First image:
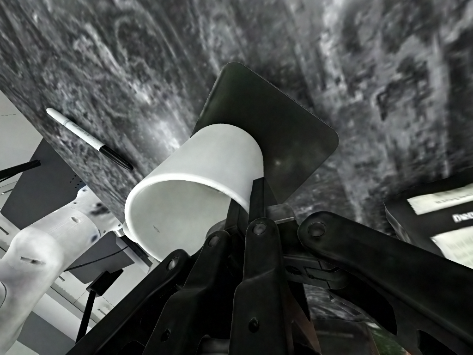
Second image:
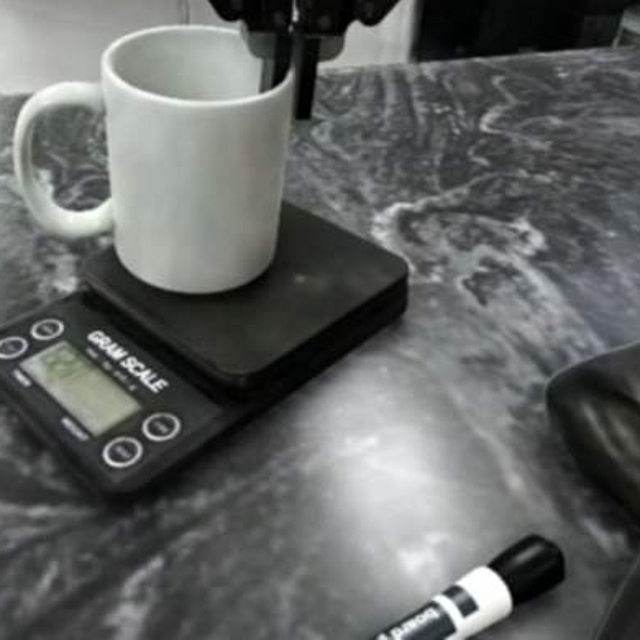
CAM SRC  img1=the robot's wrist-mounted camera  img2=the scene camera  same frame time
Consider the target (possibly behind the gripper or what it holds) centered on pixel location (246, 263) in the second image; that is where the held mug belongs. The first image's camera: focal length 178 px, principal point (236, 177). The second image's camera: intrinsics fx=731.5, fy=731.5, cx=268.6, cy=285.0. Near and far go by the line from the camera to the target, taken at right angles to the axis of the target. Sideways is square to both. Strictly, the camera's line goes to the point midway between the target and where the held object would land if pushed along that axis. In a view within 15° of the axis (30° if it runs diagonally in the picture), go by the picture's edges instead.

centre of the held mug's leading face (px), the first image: (224, 162)
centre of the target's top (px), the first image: (249, 154)
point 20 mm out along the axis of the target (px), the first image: (246, 162)
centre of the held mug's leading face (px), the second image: (196, 244)
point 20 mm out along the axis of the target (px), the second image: (245, 229)
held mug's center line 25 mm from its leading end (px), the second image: (197, 202)
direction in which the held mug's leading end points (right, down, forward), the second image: [-0.08, 0.77, 0.64]
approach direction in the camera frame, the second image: [-0.01, 0.82, 0.58]
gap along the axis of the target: 11.2 mm
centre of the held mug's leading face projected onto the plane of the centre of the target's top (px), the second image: (197, 262)
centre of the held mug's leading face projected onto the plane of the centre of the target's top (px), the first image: (227, 158)

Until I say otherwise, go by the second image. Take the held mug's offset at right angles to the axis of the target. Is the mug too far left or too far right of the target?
left

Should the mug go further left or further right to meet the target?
right

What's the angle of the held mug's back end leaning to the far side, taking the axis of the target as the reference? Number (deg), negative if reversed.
-5

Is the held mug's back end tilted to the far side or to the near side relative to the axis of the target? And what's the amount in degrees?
5 degrees to the near side

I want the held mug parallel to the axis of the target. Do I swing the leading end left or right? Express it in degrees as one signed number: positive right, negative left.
4

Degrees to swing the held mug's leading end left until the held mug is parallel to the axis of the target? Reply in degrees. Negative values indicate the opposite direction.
-4

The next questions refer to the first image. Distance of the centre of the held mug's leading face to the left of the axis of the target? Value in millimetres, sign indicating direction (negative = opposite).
18.2

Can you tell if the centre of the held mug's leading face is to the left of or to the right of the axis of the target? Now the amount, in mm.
18.2 mm left

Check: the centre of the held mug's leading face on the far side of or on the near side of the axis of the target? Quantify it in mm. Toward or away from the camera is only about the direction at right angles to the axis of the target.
17.1 mm to the far side

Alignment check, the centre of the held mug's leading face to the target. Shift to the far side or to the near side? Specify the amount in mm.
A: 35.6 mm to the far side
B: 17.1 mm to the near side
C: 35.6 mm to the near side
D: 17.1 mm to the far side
B
